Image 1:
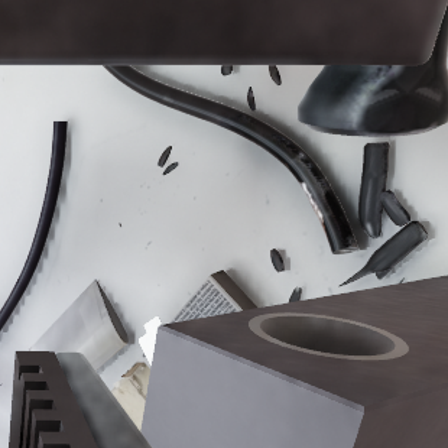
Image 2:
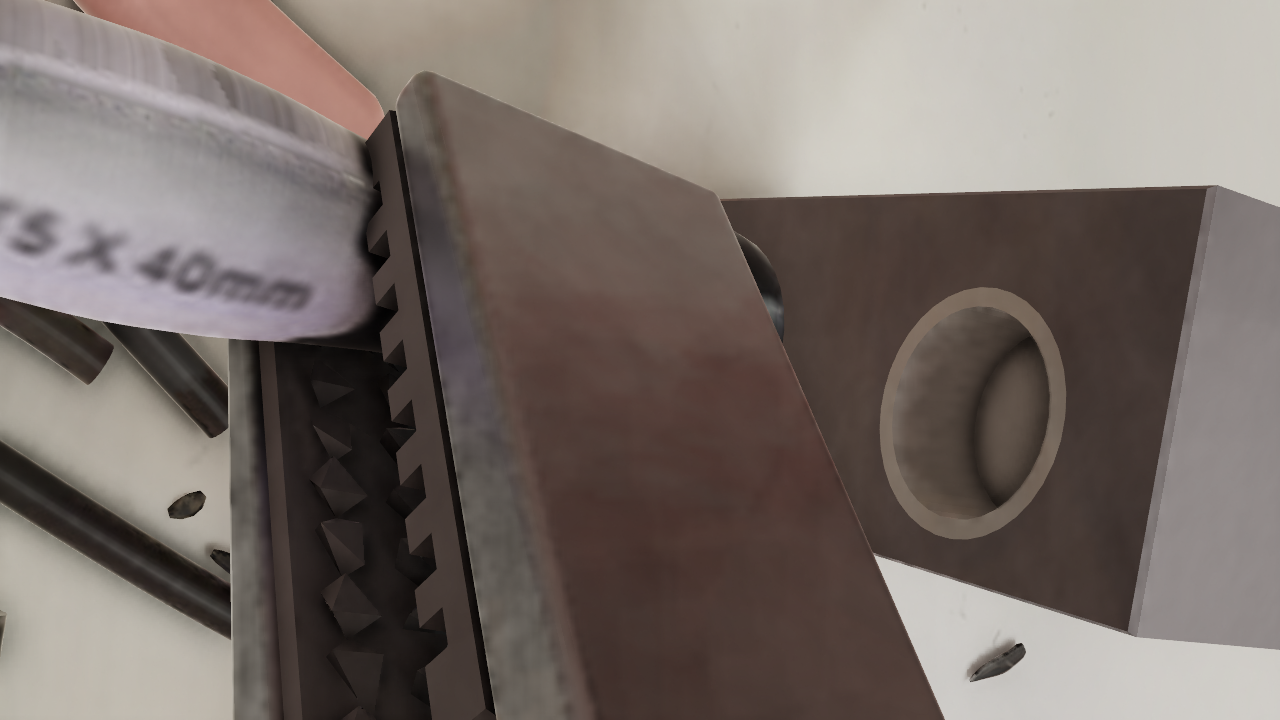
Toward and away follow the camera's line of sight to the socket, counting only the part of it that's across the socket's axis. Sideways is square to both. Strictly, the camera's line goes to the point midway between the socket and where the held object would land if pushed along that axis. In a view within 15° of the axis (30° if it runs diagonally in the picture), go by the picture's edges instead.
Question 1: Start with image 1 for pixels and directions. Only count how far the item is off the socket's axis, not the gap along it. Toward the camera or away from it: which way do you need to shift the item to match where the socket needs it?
Away
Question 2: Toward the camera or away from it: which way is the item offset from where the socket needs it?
Toward
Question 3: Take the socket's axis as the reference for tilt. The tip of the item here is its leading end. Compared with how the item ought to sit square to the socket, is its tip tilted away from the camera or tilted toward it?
Away from the camera
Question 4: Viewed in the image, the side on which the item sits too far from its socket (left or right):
Left
